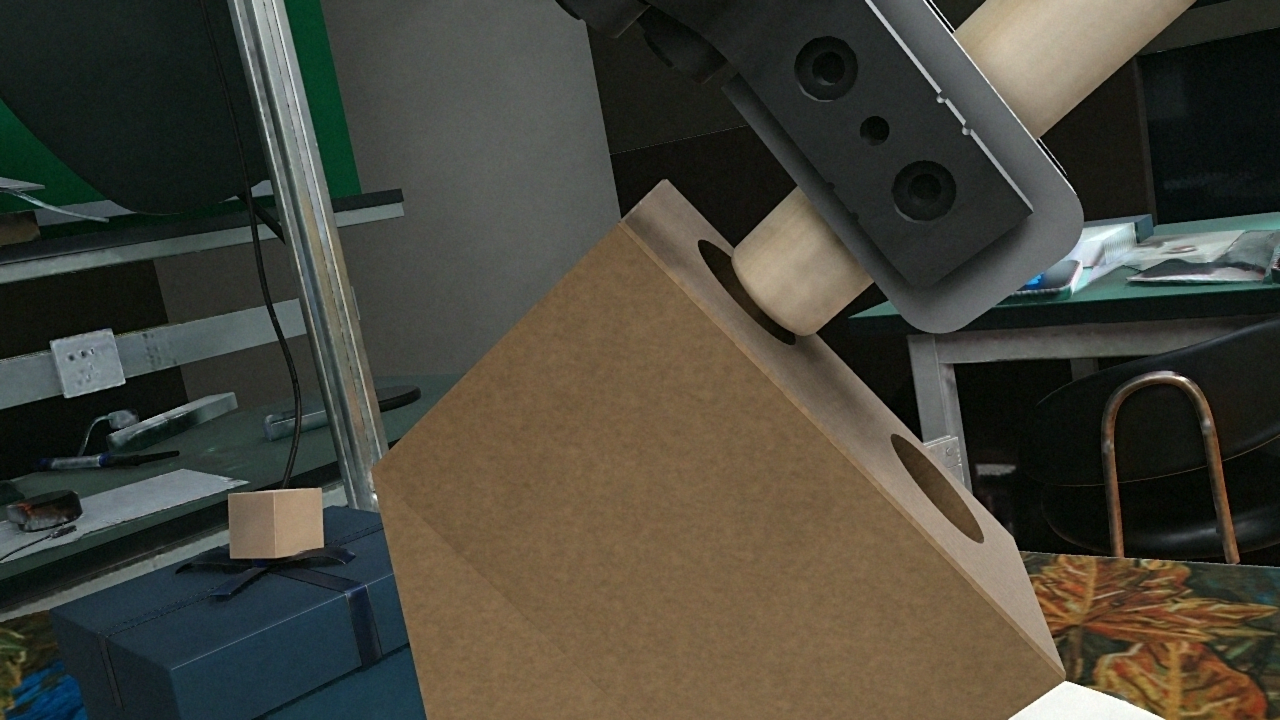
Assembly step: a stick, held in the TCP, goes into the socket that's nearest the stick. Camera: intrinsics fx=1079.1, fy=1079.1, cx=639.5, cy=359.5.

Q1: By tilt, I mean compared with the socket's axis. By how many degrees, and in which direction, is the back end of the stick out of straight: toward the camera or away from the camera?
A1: 6°, toward the camera

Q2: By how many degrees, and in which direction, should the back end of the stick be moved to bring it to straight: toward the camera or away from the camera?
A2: 6°, away from the camera

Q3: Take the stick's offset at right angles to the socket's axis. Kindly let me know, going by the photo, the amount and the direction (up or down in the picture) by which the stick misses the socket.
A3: Down, 2.3 mm

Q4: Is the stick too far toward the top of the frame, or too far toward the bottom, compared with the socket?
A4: Too far toward the bottom

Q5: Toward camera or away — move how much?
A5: 1.9 mm away from the camera.
